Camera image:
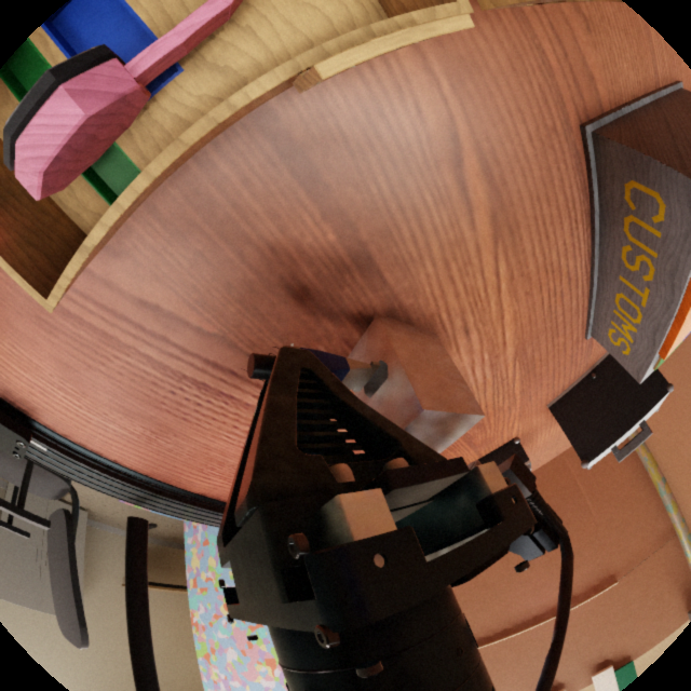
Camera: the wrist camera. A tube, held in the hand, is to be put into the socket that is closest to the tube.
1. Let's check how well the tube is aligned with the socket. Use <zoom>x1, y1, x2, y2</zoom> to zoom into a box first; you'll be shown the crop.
<zoom>200, 280, 440, 520</zoom>
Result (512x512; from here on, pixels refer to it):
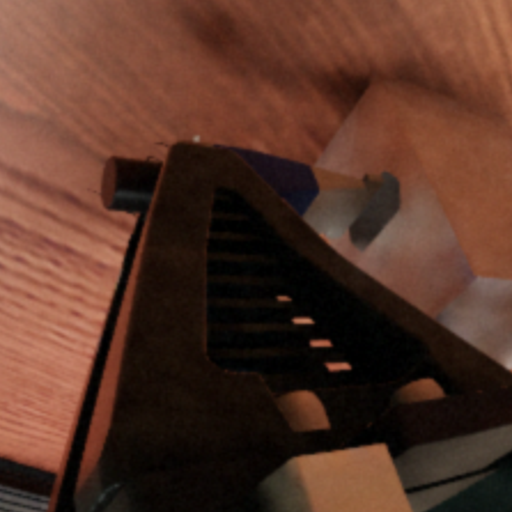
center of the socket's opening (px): (373, 211)
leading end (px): (360, 208)
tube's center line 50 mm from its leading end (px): (172, 189)
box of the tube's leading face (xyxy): [337, 174, 385, 239]
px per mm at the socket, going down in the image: 4.0
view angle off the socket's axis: 54.3 degrees
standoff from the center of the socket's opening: 0.43 cm
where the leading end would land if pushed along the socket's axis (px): (374, 210)
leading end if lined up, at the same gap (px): (359, 209)
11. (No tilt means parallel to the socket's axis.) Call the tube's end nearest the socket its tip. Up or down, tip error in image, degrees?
Up 4.6°
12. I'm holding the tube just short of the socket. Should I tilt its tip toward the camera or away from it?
Toward the camera.
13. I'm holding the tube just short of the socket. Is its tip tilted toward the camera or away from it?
Away from the camera.
